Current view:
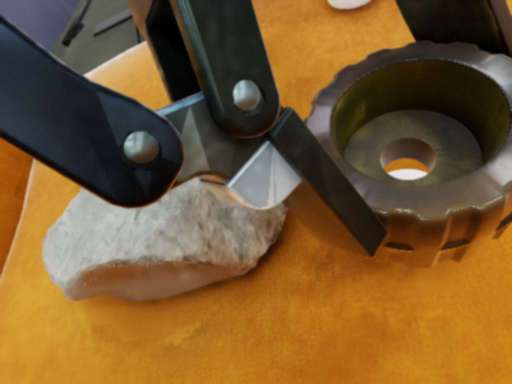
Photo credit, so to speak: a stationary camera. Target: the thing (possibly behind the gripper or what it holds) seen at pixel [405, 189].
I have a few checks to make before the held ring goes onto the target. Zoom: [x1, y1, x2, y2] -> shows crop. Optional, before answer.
[212, 30, 512, 330]
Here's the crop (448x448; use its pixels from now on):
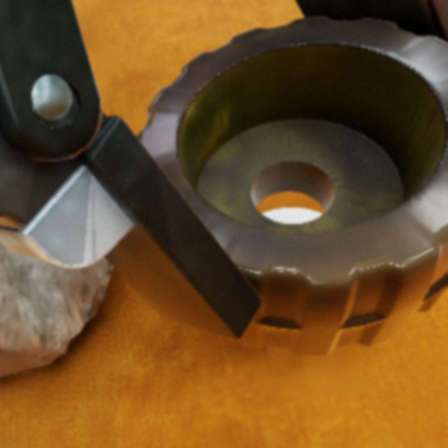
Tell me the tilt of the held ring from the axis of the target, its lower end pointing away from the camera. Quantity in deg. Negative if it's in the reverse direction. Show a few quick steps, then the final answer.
Lower end at (288, 222)
30 mm back along its center line: (298, 134)
If it were straight, that would be at (285, 128)
The difference has a component of 7.0 px toward the camera
At about 4.25 px/mm, that's 7.0 / 4.25 = 1.6 mm
Its tail end leans asin(1.6 / 30) = 3° that way, so its lower end points away from the camera
Final answer: 3
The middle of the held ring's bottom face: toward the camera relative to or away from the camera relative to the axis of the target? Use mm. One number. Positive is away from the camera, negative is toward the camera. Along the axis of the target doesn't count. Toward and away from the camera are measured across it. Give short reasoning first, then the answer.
Lower end at (288, 222), target at (288, 238)
Gap along the axis ≈ 18.0 mm
Pushed straight on, it lands at (289, 261)
Its miss has a component of 22.2 px toward the camera
Scale that way ≈ 3.35 px/mm
Offset = 22.2 / 3.35 = 6.6 mm
Final answer: -6.6
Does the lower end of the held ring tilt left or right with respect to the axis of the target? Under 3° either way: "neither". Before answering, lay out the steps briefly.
Lower end at (288, 222)
30 mm back along its center line: (298, 134)
If it were straight, that would be at (285, 128)
The difference has a component of 13.1 px right
At about 6.38 px/mm, that's 13.1 / 6.38 = 2.1 mm
Its tail end leans asin(2.1 / 30) = 4° that way, so its lower end points left
Final answer: Left
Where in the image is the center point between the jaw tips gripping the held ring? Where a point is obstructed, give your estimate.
(317, 193)
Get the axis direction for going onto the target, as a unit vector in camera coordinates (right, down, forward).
[0.38, 0.52, 0.77]
